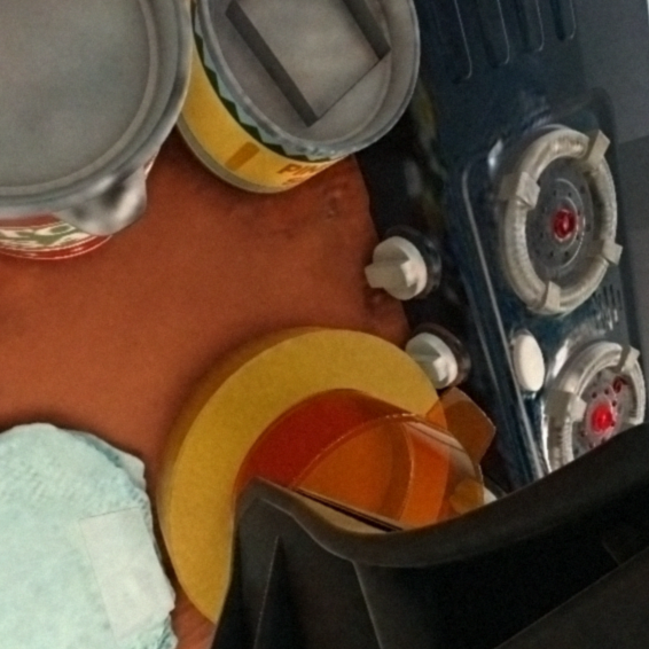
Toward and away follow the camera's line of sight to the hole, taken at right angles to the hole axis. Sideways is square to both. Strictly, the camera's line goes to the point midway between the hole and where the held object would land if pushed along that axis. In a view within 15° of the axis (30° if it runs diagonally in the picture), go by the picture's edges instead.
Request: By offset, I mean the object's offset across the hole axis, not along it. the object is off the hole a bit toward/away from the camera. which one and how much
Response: toward, 7.8 mm
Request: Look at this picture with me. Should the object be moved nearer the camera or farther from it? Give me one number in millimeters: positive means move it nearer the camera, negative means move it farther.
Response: -7.8 mm
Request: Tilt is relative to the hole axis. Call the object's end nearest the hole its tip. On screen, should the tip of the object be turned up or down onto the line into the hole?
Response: down
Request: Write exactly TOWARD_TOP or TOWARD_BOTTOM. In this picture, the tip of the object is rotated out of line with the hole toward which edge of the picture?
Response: TOWARD_TOP
